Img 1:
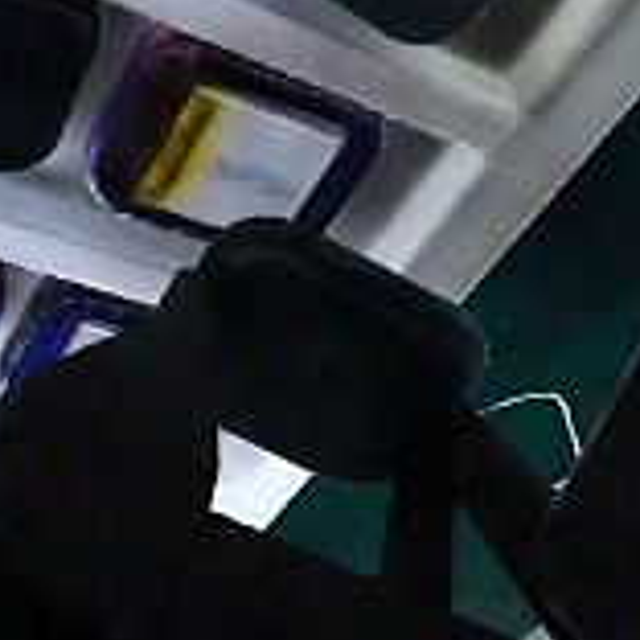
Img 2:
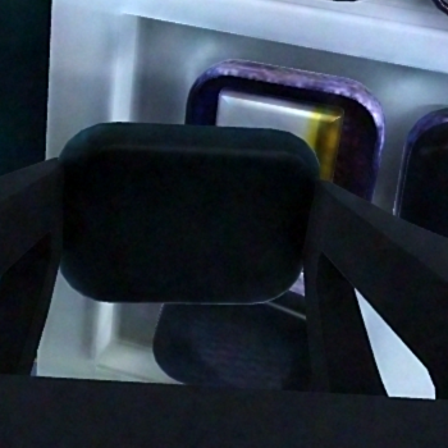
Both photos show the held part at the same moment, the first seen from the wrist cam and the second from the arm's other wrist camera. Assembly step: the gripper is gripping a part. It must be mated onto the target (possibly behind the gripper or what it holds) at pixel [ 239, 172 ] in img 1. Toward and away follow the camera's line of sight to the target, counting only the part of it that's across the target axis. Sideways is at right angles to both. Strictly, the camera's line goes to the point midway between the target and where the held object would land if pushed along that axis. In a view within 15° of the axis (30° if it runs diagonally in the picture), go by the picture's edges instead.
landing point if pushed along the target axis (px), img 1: (281, 199)
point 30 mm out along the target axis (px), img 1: (260, 293)
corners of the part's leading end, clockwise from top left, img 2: (55, 117), (328, 130), (297, 299), (57, 296)
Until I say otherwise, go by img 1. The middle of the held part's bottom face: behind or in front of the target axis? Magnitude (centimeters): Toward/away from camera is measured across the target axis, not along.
behind, 0.78 cm
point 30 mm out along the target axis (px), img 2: (247, 217)
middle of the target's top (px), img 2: (272, 155)
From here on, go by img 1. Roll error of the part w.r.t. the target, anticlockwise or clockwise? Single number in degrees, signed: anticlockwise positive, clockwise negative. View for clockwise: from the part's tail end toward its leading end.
0
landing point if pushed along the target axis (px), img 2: (232, 138)
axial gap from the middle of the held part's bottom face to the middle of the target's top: 3.83 cm
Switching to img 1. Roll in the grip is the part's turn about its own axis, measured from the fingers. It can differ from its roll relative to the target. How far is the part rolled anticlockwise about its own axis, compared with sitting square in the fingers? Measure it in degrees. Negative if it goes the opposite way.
1
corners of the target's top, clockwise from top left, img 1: (196, 83), (350, 139), (275, 249), (130, 203)
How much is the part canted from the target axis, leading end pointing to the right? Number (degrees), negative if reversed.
10
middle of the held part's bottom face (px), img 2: (187, 216)
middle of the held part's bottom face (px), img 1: (315, 358)
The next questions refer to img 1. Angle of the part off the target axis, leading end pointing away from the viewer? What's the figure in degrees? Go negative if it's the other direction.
16
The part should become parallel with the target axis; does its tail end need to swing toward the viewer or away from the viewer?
away
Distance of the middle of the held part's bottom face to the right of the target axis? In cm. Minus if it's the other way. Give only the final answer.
0.64
